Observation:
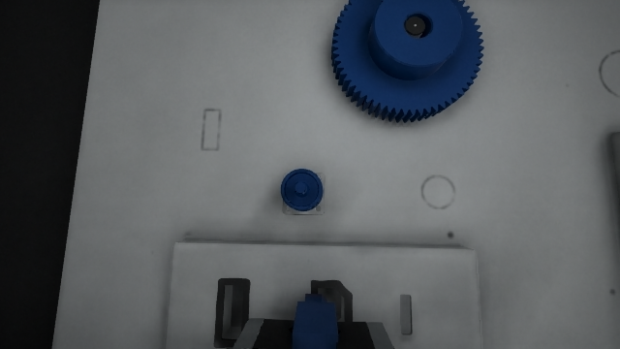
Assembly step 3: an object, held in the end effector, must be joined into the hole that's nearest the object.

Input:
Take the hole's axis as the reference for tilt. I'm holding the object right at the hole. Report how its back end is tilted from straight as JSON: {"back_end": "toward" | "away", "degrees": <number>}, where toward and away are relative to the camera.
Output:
{"back_end": "away", "degrees": 7}
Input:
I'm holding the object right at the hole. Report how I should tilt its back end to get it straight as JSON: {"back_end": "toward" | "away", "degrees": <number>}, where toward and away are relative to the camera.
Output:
{"back_end": "toward", "degrees": 7}
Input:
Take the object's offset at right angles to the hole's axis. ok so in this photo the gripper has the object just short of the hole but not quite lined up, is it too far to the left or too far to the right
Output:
too far to the left
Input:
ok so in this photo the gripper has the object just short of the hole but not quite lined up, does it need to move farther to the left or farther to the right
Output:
farther to the right
